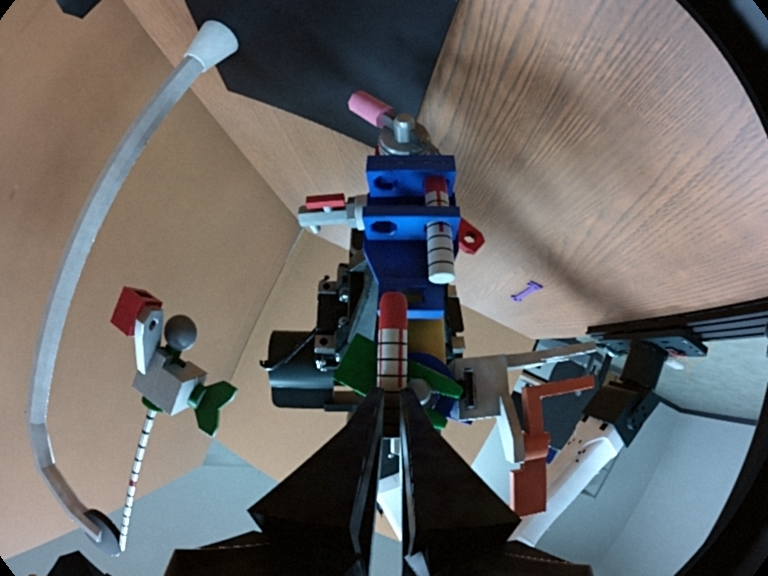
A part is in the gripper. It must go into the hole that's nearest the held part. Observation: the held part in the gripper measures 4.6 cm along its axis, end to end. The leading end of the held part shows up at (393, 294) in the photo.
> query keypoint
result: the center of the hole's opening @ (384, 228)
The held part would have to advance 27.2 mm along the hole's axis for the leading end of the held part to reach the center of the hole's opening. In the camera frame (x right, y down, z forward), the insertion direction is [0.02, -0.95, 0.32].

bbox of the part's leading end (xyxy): [381, 291, 405, 296]
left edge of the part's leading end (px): (381, 293)
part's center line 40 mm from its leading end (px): (391, 418)
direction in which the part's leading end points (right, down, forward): [0.02, -0.97, 0.26]
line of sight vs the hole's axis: 60 degrees
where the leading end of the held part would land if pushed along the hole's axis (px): (394, 222)
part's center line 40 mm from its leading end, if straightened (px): (391, 419)
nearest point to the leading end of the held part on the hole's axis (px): (382, 298)

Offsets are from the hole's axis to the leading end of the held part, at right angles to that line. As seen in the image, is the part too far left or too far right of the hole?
Too far right

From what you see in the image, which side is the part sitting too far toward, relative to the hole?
The right

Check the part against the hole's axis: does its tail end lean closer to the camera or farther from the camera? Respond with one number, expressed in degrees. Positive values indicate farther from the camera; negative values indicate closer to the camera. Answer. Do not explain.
4

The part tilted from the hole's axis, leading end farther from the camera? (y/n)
no

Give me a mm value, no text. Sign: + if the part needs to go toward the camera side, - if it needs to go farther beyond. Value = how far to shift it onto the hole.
-4

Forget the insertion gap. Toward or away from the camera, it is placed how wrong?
Too much toward the camera
